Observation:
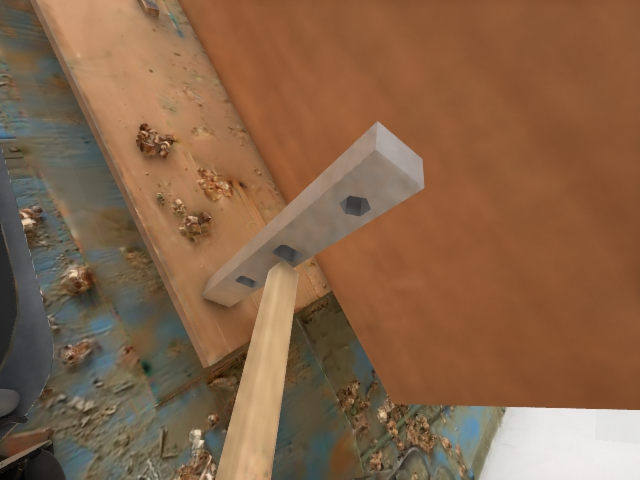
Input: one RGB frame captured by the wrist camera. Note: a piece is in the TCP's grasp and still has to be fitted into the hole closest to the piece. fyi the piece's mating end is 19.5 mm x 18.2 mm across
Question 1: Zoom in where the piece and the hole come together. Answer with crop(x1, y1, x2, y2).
crop(230, 240, 360, 370)
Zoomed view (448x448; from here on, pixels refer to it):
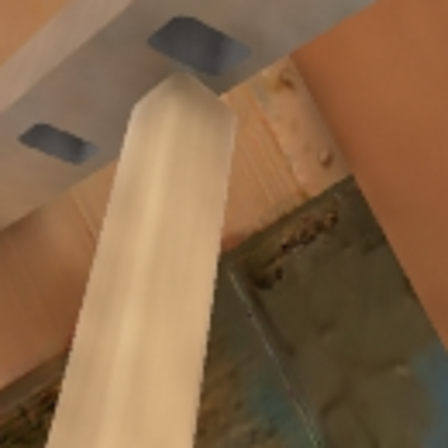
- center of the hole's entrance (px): (198, 46)
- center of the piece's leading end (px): (185, 106)
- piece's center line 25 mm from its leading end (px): (171, 180)
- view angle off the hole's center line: 59.8 degrees
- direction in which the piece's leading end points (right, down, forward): [0.01, -0.53, 0.85]
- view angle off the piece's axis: 38.9 degrees
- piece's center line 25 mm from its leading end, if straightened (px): (159, 207)
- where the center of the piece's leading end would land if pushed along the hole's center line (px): (195, 69)

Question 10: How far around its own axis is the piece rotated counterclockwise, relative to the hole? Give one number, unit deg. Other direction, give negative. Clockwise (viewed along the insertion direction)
-8.1

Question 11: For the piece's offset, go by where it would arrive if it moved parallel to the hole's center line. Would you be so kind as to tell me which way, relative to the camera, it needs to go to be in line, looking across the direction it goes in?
Toward the camera

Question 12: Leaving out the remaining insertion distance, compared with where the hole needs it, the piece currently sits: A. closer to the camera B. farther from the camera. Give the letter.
B

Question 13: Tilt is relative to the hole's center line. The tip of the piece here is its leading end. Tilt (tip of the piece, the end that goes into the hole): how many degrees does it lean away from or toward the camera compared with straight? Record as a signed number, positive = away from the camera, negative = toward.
24.4°

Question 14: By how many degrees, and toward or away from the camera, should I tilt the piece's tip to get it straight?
24.4 degrees, toward the camera.

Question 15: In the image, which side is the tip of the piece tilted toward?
Left

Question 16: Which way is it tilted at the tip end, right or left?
left
